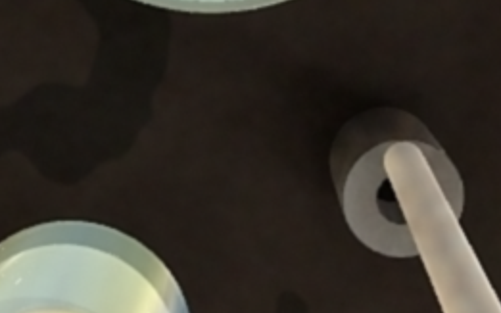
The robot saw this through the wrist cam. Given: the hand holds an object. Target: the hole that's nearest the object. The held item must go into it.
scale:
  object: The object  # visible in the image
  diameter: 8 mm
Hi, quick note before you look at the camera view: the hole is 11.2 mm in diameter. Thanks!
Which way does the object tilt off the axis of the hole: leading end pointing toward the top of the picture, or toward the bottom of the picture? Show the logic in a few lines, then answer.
Leading end at (403,160)
50 mm back along its center line: (432,223)
If it were straight, that would be at (430,208)
The difference has a component of 15.8 px toward the bottom of the picture
At about 5.65 px/mm, that's 15.8 / 5.65 = 2.8 mm
Its rear end leans asin(2.8 / 50) = 3° that way, so its leading end points toward the top of the picture
Answer: up

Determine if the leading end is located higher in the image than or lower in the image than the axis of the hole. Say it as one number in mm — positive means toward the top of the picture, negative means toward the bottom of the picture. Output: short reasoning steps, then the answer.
Leading end at (403,160), hole at (402,198)
Gap along the axis ≈ 6.9 mm
Pushed straight in, it lands at (400,155)
Its miss has a component of 43.4 px toward the top of the picture
Scale that way ≈ 4.76 px/mm
Offset = 43.4 / 4.76 = 9.1 mm
Answer: +9.1

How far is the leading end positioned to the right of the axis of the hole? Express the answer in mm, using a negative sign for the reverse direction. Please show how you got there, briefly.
Leading end at (403,160), hole at (402,198)
Gap along the axis ≈ 6.9 mm
Pushed straight in, it lands at (400,155)
Its miss has a component of 3.9 px to the left
Scale that way ≈ 4.85 px/mm
Offset = 3.9 / 4.85 = 0.8 mm
Answer: -0.8

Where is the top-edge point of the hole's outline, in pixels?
(403,171)

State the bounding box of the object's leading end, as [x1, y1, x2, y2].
[383, 141, 423, 179]

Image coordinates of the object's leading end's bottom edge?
(402,179)

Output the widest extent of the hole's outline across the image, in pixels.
54

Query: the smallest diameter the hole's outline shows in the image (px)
52

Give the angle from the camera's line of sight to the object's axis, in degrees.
14

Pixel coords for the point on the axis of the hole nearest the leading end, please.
(405,204)
